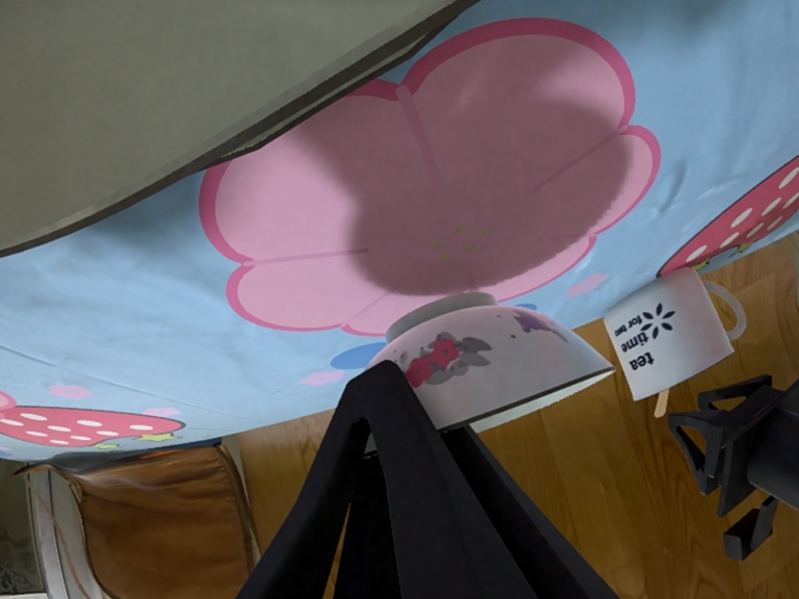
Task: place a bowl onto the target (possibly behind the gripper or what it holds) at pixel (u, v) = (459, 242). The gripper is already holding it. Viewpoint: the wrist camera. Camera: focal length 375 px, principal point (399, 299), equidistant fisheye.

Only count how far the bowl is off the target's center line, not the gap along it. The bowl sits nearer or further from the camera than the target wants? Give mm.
Further, 11.2 mm.
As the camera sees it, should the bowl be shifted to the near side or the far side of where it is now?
the near side
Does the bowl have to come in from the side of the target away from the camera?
Yes
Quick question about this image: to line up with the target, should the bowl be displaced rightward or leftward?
It should be displaced rightward.
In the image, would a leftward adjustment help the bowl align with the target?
No
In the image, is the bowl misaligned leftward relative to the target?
Yes
